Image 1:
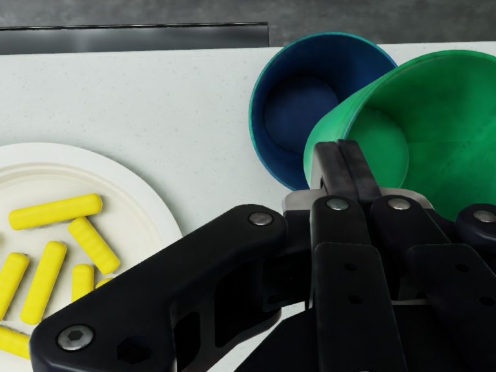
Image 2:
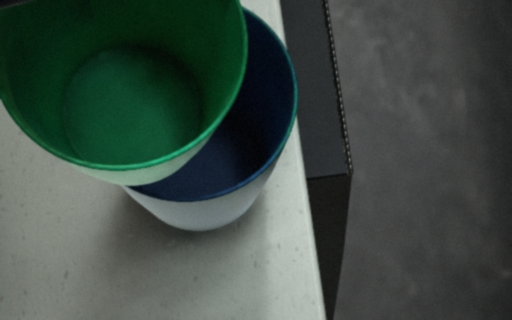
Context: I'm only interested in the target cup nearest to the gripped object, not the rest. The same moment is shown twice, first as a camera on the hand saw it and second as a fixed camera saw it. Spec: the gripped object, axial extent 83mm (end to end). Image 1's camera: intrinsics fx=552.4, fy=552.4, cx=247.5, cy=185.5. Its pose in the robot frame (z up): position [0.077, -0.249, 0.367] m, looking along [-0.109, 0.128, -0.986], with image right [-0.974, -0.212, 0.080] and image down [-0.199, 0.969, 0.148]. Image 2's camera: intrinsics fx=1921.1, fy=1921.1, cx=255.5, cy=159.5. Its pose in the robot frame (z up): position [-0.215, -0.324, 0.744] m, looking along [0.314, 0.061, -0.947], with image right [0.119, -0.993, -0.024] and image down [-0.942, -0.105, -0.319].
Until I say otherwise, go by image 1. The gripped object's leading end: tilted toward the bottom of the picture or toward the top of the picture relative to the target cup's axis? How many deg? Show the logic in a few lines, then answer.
Leading end at [357, 159]
50 mm back along its center line: [407, 169]
If it were straight, that would be at [394, 173]
The difference has a component of 3.8 px toward the top of the picture
At about 2.7 px/mm, that's 3.8 / 2.7 = 1.4 mm
Its back end leans asin(1.4 / 50) = 2° that way, so its leading end points toward the bottom of the picture
Answer: 2 deg down
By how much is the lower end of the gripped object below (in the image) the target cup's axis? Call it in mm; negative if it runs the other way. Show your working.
Leading end at [357, 159], target cup at [331, 117]
Gap along the axis ≈ 12.1 mm
Pushed straight in, it lands at [350, 157]
Its miss has a component of 40.0 px toward the bottom of the picture
Scale that way ≈ 2.11 px/mm
Offset = 40.0 / 2.11 = 19.0 mm
Answer: 19.0
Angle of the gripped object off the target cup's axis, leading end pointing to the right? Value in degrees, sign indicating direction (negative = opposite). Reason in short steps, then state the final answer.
Leading end at [357, 159]
50 mm back along its center line: [407, 169]
If it were straight, that would be at [394, 173]
The difference has a component of 12.5 px to the right
At about 2.65 px/mm, that's 12.5 / 2.65 = 4.7 mm
Its back end leans asin(4.7 / 50) = 5° that way, so its leading end points to the left
Answer: -5
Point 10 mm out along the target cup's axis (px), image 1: [336, 117]
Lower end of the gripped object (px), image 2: [132, 113]
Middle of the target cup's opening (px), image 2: [186, 95]
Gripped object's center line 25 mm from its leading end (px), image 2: [128, 94]
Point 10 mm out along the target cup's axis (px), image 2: [184, 85]
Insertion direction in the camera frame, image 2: [0.02, 0.32, 0.95]
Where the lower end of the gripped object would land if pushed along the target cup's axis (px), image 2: [135, 125]
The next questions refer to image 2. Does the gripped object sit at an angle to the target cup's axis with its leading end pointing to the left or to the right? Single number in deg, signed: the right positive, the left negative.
-1
